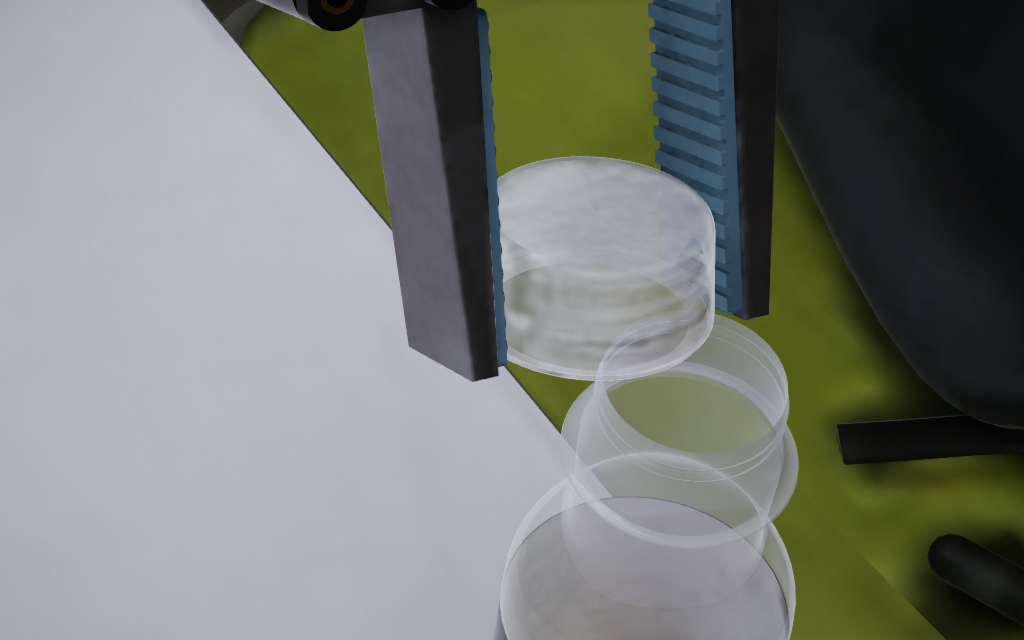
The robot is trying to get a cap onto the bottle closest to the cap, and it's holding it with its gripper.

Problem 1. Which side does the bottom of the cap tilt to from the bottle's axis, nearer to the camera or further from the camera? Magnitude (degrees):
Nearer, 16°
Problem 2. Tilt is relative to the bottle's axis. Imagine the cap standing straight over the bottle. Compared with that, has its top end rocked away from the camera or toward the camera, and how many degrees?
Away from the camera, 16 degrees.
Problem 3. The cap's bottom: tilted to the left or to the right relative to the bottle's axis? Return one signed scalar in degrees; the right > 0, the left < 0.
+6
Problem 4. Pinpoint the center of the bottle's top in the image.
[693, 391]
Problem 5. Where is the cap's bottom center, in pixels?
[587, 315]
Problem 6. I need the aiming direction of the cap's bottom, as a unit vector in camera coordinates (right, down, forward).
[-0.06, 0.85, 0.53]
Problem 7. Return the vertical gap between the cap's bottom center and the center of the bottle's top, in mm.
15.5 mm
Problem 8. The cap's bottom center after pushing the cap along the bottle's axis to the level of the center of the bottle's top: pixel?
[576, 375]
